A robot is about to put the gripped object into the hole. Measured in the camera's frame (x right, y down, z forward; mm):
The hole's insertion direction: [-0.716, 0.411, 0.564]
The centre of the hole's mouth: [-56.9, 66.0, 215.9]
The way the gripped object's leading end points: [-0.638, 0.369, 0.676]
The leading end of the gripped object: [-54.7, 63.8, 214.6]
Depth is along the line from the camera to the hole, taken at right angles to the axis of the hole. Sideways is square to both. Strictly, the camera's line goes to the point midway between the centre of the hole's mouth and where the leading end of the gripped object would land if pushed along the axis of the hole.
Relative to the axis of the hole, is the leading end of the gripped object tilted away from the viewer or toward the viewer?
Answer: Away

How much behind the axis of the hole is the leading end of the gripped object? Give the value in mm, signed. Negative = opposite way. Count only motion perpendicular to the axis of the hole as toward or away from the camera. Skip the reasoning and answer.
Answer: 0.4

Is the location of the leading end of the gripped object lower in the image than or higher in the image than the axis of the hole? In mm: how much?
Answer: 0.9 mm higher

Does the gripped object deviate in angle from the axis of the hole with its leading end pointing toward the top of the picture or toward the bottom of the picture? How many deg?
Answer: 2 deg up
